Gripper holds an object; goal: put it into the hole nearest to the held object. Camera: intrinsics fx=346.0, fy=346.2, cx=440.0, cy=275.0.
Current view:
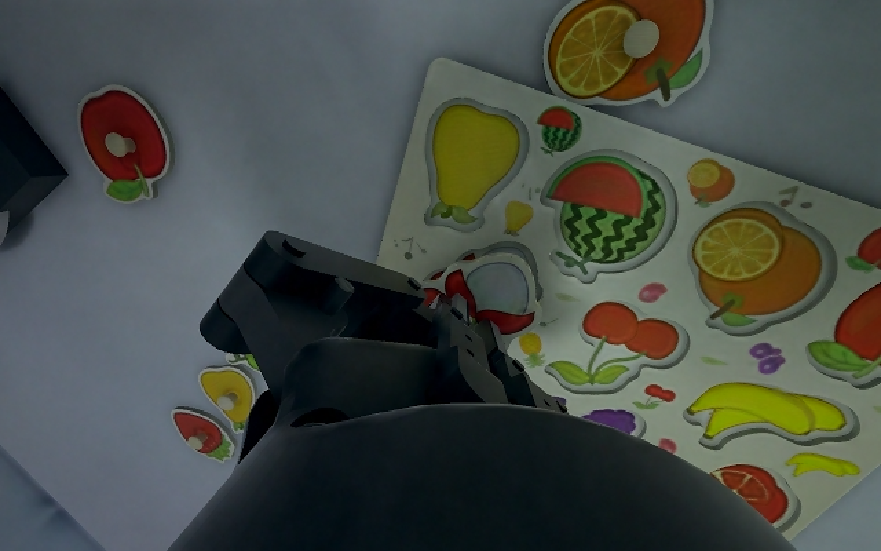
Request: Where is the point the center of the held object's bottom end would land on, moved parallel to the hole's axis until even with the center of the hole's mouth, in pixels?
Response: (476, 293)
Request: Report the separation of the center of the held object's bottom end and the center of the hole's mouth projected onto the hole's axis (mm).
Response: 26
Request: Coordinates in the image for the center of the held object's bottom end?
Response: (471, 314)
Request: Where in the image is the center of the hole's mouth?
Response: (480, 299)
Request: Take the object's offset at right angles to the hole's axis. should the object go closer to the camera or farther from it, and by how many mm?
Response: farther from the camera, 3 mm
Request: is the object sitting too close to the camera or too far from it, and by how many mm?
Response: too close to the camera, 3 mm
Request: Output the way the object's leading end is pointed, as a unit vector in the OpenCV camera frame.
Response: [0.24, -0.40, 0.88]
